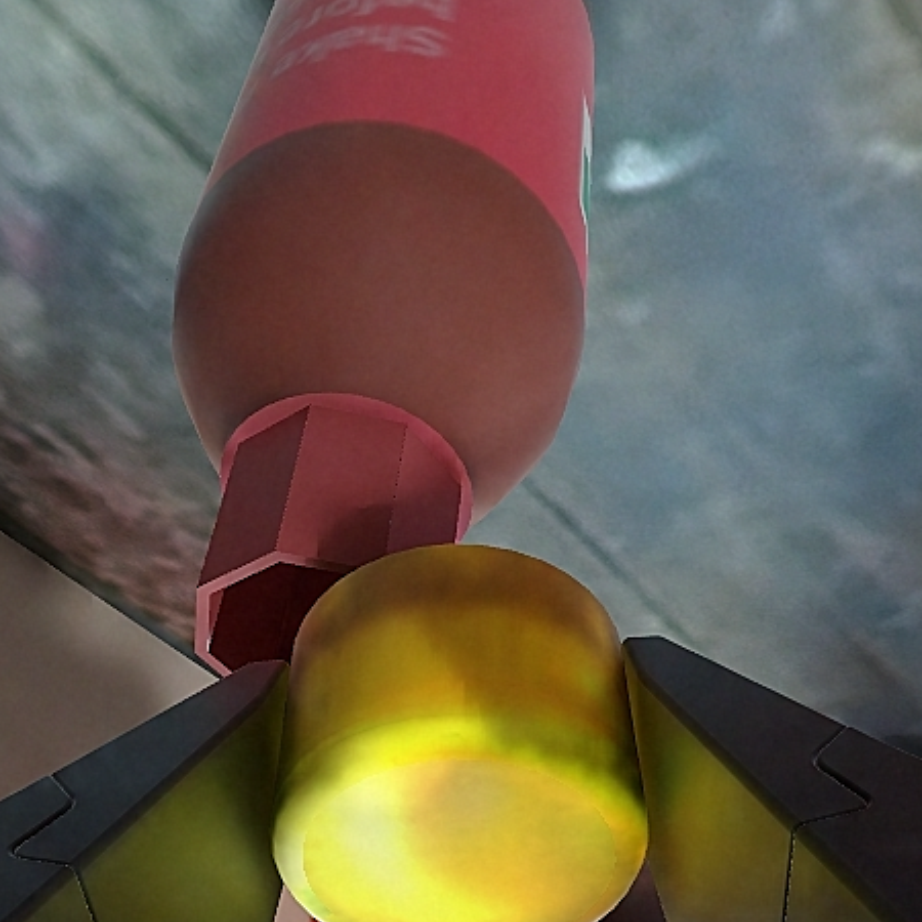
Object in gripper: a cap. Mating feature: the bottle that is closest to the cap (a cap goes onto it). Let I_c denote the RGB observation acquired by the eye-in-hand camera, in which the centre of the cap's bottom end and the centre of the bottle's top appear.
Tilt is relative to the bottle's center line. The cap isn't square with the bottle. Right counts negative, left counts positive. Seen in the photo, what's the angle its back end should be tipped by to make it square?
4°

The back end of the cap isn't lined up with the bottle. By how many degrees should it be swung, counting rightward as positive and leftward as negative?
-4°

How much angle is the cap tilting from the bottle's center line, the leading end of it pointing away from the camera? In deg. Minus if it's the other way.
8

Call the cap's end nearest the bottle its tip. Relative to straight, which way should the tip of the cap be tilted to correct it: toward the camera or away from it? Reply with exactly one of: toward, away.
toward

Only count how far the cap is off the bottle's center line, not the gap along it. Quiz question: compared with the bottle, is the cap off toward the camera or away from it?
Toward it
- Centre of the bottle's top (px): (316, 643)
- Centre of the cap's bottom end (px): (457, 662)
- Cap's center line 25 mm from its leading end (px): (458, 852)
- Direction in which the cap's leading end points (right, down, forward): [0.01, -0.71, 0.70]
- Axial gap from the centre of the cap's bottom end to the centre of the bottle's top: 4.9 mm
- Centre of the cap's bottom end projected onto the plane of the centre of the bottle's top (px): (460, 627)
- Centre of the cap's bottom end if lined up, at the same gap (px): (309, 678)
